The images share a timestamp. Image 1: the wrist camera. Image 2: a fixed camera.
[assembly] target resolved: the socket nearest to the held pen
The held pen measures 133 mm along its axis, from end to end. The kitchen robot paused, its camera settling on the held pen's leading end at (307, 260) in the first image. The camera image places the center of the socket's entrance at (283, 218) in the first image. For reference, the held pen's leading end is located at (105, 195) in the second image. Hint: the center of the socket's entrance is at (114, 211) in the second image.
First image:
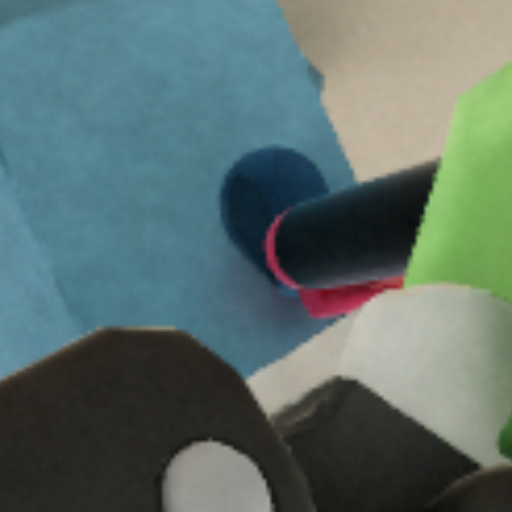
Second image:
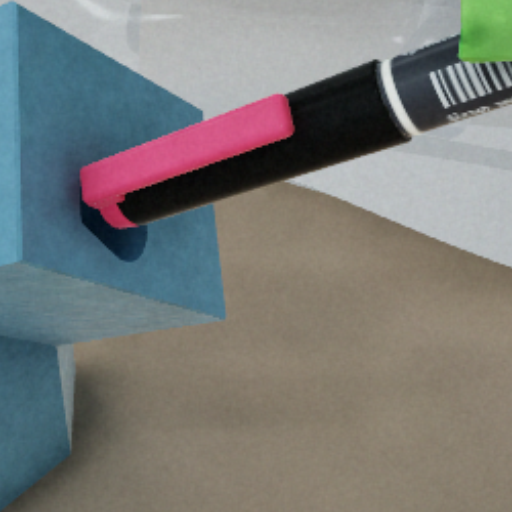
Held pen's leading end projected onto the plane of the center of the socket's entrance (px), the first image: (297, 263)
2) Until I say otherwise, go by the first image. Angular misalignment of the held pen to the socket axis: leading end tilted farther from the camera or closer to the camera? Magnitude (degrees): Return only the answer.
4 degrees farther
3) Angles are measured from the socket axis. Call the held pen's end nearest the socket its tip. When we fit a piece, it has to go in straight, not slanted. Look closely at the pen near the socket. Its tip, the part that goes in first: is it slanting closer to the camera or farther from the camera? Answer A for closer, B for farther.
B
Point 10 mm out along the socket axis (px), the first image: (323, 205)
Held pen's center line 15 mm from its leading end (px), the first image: (365, 247)
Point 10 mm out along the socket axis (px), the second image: (168, 197)
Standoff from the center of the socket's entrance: 2.3 mm
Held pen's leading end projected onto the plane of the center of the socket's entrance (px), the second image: (93, 199)
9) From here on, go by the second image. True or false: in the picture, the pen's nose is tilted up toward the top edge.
False
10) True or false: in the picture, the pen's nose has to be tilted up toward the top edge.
True
